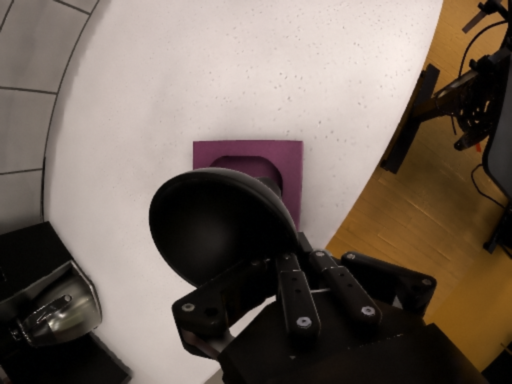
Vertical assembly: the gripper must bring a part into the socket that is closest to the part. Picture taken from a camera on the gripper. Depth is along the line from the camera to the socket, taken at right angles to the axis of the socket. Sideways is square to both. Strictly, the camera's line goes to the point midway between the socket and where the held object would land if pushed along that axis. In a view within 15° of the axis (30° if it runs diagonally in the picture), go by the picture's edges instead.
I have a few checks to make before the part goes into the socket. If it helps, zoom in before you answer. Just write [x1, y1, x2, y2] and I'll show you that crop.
[160, 120, 320, 280]
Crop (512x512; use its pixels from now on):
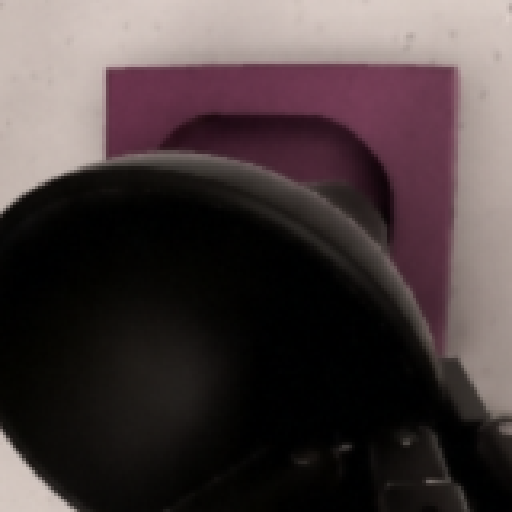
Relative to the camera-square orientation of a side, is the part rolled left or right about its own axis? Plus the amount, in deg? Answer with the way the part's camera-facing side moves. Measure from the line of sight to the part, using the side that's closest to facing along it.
left, 27 degrees
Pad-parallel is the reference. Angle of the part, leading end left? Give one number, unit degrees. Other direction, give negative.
-16
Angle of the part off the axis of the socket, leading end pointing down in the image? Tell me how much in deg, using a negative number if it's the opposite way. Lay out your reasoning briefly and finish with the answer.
Leading end at [259, 284]
50 mm back along its center line: [196, 386]
If it were straight, that would be at [186, 329]
The difference has a component of 56.2 px down in the image
At about 4.19 px/mm, that's 56.2 / 4.19 = 13.4 mm
Its back end leans asin(13.4 / 50) = 16° that way, so its leading end points up in the image
So: -16
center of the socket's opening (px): [258, 248]
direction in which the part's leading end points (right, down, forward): [0.25, -0.43, 0.87]
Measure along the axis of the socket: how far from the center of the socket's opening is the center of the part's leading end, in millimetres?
Hard to tell from this far: about 8 to 31 mm. A closer look would help.
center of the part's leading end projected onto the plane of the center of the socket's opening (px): [272, 276]
